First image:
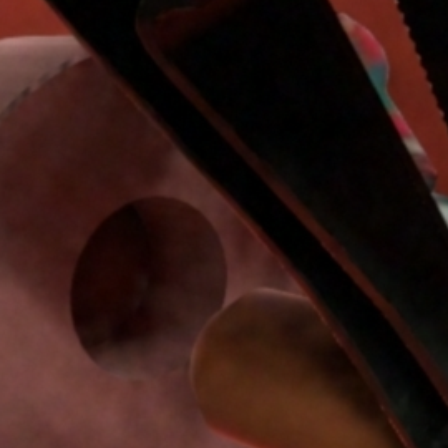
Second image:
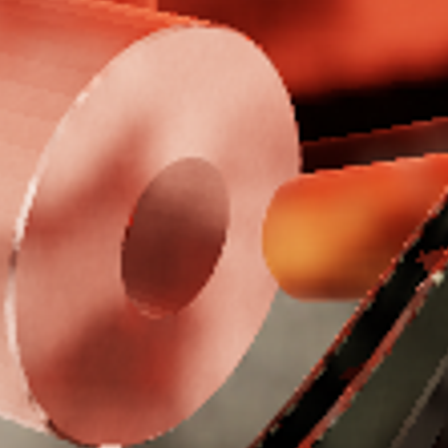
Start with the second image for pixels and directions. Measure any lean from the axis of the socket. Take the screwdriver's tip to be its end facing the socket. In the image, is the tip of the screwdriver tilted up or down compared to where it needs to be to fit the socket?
down

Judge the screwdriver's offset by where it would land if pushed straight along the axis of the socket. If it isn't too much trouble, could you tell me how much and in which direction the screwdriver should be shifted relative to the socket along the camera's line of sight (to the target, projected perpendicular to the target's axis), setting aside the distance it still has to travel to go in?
3.3 mm toward the camera

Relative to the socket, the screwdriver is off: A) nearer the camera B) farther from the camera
B

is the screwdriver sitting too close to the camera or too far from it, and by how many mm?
too far from the camera, 3.3 mm

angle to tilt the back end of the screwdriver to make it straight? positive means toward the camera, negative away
-11°

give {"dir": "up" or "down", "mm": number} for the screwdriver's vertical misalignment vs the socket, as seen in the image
{"dir": "up", "mm": 3.2}

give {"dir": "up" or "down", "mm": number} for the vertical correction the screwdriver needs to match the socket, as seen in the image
{"dir": "down", "mm": 3.2}
